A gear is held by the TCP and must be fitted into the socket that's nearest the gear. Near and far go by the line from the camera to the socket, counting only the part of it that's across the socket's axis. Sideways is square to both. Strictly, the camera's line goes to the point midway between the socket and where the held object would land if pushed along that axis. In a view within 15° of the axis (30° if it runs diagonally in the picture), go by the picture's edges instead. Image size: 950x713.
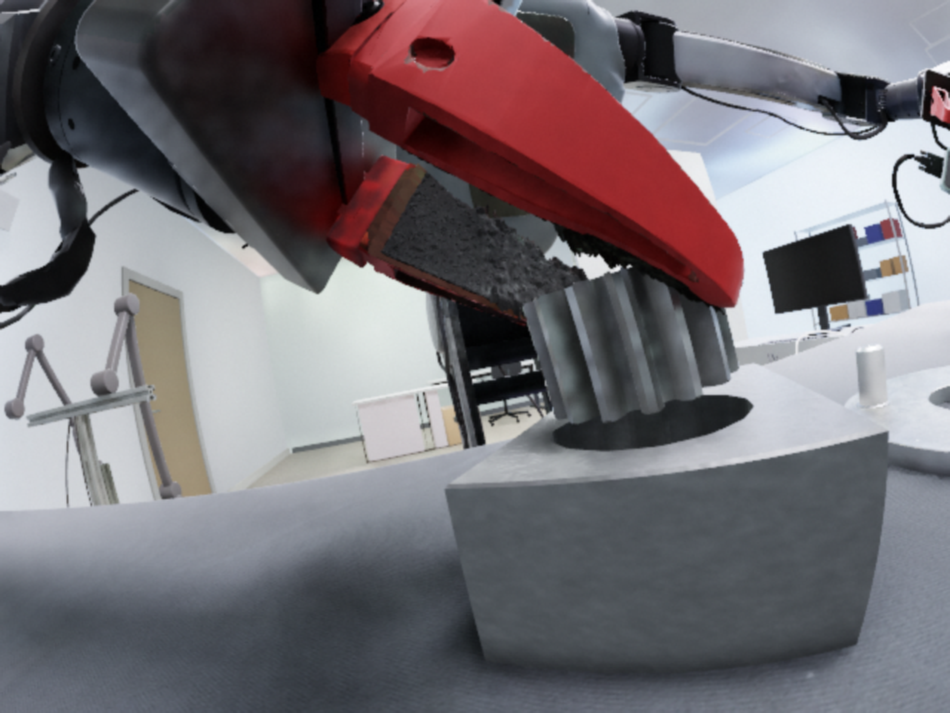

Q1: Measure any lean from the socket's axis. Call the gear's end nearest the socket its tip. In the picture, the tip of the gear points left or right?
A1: right

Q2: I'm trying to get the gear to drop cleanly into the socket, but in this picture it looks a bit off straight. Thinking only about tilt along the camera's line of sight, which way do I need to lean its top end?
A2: Away from the camera

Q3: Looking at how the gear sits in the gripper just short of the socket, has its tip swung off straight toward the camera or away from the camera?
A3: Its tip has swung 4° away from the camera.

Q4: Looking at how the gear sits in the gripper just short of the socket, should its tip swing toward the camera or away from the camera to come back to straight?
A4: Its tip should swing 4° toward the camera.
